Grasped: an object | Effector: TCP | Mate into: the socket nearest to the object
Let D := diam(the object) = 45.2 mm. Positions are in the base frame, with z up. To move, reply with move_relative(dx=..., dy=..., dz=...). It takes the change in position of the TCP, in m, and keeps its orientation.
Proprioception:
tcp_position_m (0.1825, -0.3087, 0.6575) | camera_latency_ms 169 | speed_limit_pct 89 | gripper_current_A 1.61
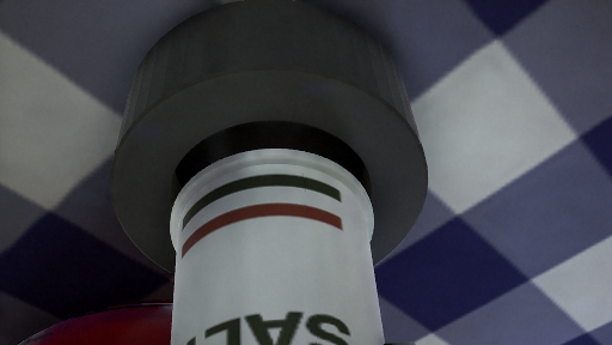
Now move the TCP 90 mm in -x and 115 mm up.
move_relative(dx=-0.0900, dy=0.0000, dz=0.1150)
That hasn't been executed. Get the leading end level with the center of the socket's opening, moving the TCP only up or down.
move_relative(dx=0.0000, dy=0.0000, dz=-0.0042)
